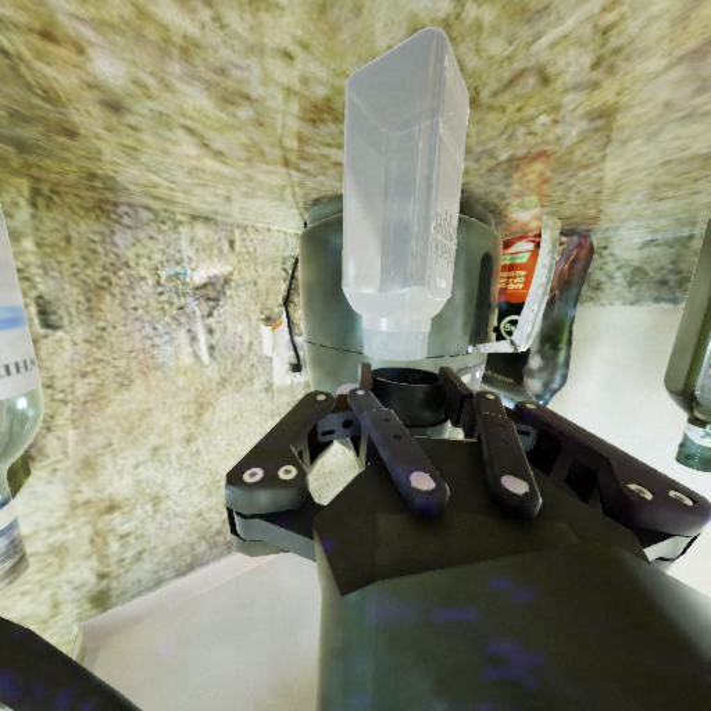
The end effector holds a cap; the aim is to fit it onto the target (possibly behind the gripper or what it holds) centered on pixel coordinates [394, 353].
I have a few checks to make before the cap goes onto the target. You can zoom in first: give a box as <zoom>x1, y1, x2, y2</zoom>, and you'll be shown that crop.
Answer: <zoom>330, 300, 490, 460</zoom>
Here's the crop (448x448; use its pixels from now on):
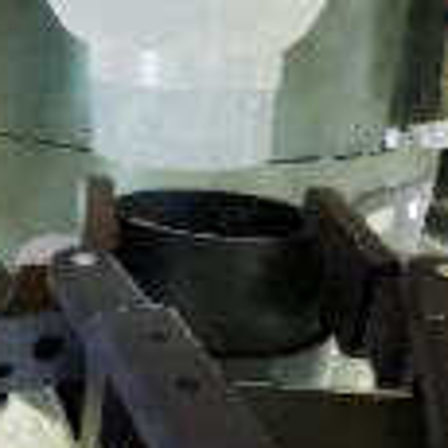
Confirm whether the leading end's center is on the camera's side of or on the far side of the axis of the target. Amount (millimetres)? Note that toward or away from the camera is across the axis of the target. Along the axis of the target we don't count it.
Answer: Can't tell exactly from this view: somewhere between 15.0 mm to the camera's side and 6.0 mm to the far side. I'd look again from closer, or from another side.
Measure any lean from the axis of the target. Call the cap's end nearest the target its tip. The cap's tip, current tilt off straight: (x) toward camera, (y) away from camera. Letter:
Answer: y
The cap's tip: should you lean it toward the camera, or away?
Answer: toward
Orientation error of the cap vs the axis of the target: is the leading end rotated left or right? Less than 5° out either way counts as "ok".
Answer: ok
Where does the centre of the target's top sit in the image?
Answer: (178, 151)
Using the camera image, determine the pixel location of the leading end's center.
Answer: (215, 209)
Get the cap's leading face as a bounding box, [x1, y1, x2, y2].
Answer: [109, 187, 326, 237]
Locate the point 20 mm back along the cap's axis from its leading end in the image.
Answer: (209, 296)
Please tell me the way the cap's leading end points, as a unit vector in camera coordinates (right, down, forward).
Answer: [0.04, -0.99, -0.15]
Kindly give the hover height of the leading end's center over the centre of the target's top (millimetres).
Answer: 10.1
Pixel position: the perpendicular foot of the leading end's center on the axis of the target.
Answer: (176, 193)
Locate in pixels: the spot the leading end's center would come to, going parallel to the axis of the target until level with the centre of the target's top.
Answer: (218, 164)
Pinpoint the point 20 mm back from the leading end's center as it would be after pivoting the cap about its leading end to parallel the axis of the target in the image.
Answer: (209, 294)
